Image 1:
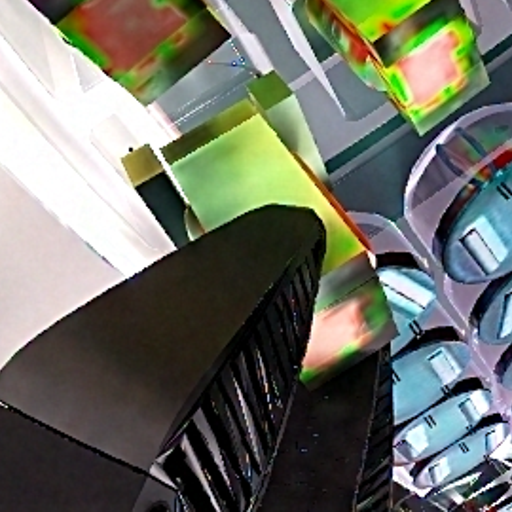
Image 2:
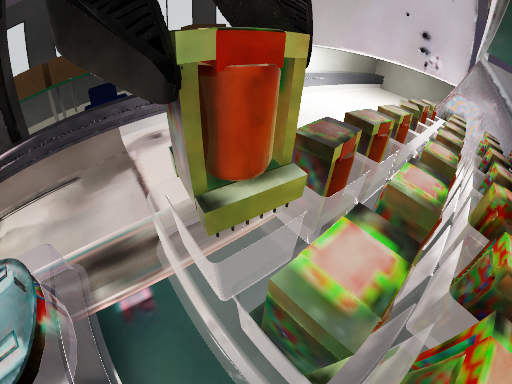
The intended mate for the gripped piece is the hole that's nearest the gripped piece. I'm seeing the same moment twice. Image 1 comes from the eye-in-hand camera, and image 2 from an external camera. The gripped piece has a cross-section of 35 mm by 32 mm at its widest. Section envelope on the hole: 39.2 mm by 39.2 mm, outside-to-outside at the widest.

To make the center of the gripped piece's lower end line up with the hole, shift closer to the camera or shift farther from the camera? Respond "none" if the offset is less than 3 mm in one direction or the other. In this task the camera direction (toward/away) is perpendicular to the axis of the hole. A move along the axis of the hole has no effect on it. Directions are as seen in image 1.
none

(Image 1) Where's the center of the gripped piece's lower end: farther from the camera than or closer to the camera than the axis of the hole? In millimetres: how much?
0.0 mm

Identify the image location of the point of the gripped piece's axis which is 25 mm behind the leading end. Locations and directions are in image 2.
x=231, y=126

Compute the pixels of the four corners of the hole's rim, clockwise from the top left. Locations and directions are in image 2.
x=162, y=190, x=246, y=159, x=312, y=208, x=210, y=266

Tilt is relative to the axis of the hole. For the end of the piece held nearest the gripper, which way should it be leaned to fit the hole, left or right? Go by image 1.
left

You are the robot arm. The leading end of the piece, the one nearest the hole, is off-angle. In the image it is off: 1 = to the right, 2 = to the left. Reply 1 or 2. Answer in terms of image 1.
2

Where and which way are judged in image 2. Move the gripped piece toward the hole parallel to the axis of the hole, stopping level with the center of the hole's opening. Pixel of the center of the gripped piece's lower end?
x=232, y=199

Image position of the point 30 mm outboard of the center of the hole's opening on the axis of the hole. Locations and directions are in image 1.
x=262, y=235

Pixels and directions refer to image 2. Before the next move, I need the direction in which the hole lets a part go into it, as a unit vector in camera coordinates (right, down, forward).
[-0.03, 0.78, 0.63]

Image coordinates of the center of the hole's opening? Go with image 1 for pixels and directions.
x=210, y=140

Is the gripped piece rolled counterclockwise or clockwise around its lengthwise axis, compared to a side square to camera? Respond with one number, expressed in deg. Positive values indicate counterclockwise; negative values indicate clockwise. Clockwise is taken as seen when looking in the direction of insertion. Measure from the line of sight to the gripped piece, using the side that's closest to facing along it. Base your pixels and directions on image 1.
-3

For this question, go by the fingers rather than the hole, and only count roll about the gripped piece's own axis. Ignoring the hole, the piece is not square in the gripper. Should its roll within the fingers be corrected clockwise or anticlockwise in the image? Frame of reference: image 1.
Anticlockwise

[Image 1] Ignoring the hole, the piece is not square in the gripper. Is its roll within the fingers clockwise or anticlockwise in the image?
Clockwise

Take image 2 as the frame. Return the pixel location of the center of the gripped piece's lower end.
x=232, y=191

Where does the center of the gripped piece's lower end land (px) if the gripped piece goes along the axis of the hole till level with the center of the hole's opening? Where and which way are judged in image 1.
x=210, y=140

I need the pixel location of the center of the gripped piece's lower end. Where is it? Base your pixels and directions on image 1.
x=215, y=150

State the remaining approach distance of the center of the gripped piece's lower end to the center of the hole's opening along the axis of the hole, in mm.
3.4 mm

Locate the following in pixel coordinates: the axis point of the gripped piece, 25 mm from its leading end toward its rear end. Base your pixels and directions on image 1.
x=265, y=226

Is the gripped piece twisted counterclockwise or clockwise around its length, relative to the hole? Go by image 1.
Clockwise

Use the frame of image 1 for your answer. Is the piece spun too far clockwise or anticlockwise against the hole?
clockwise

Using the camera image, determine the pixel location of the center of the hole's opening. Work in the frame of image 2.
x=232, y=199

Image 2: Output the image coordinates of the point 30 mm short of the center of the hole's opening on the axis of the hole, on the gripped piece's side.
x=229, y=119
